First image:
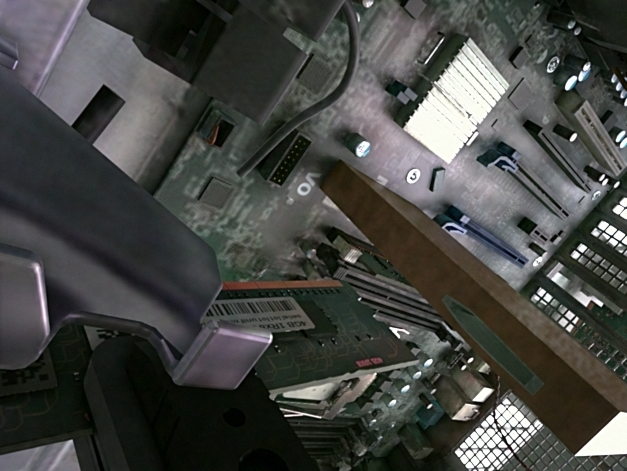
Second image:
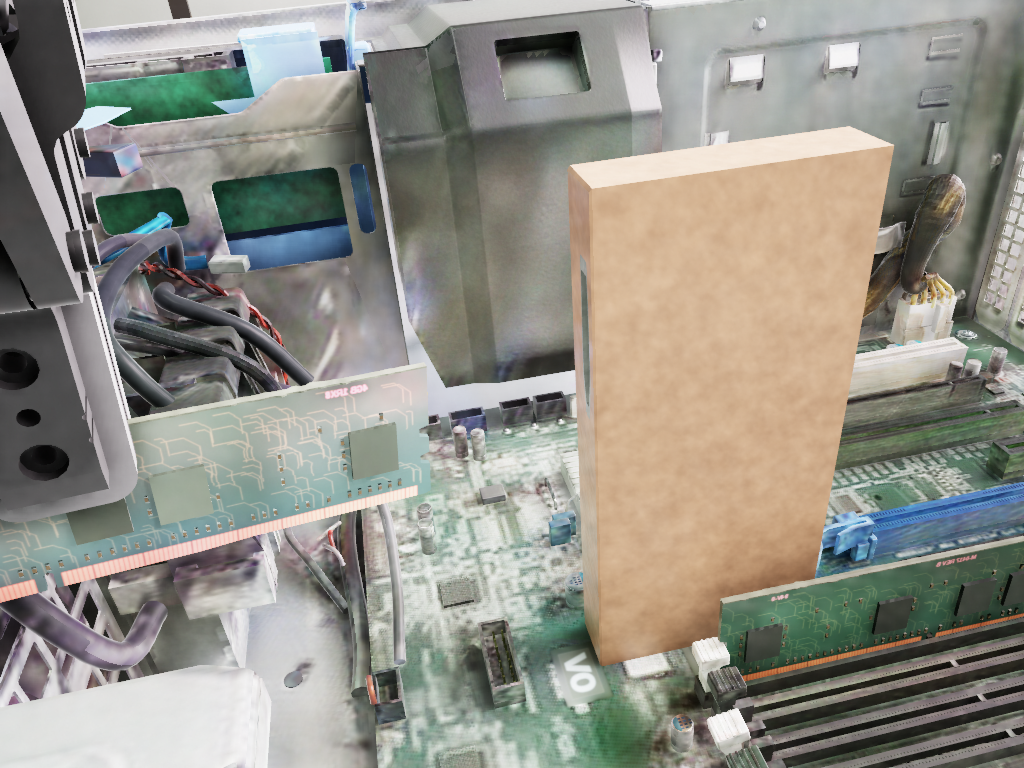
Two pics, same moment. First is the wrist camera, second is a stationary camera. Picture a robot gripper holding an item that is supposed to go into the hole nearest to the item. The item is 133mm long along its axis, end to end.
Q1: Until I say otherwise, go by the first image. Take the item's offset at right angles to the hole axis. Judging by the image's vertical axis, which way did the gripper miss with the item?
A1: Down
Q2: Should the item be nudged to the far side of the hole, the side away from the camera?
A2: No
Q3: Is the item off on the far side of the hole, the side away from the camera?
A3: Yes
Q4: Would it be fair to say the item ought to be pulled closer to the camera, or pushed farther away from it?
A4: pulled
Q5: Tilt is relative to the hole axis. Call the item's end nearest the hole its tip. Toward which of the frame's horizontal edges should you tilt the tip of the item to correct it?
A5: Toward the bottom edge
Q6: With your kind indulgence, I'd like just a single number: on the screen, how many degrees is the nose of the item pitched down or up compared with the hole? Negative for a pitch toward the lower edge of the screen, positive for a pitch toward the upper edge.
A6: +14°
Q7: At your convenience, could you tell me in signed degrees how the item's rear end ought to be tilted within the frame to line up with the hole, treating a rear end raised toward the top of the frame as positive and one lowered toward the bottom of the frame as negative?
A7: +14°
